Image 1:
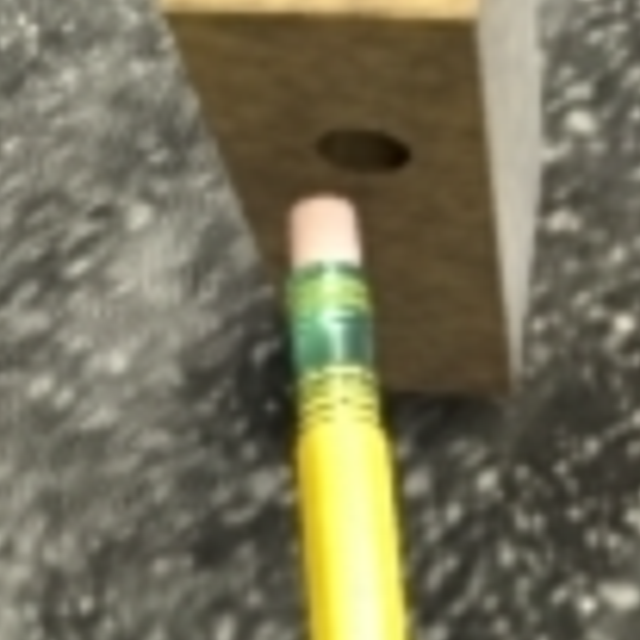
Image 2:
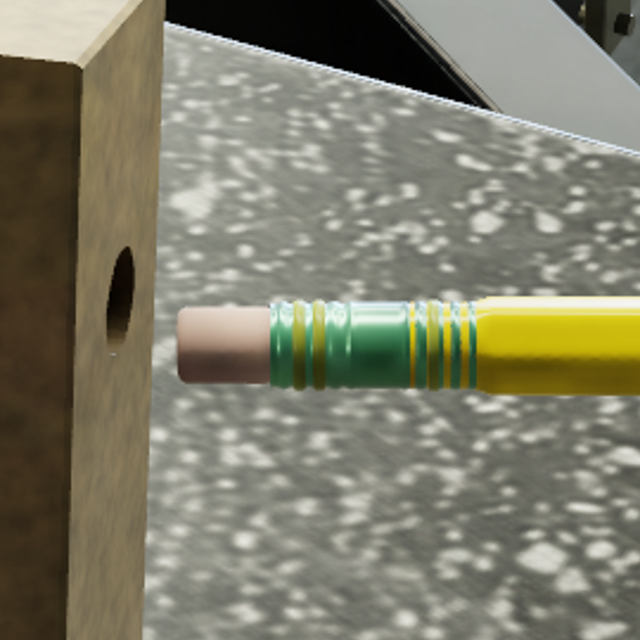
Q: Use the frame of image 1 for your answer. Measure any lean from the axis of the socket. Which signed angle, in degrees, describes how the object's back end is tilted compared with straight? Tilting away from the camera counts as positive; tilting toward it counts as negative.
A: -5°
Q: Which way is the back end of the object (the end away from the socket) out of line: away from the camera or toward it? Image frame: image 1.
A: Toward it
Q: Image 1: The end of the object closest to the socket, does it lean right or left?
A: It leans left.
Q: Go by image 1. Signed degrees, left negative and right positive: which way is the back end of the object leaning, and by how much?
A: +11°
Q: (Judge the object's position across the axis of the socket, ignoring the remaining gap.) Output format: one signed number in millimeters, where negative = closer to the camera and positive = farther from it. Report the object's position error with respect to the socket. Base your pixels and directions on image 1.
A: 2.4
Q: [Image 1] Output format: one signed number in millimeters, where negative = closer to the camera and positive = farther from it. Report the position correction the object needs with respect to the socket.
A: -2.4
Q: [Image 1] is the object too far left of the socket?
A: yes
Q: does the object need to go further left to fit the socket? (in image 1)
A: no
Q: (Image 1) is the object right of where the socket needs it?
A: no
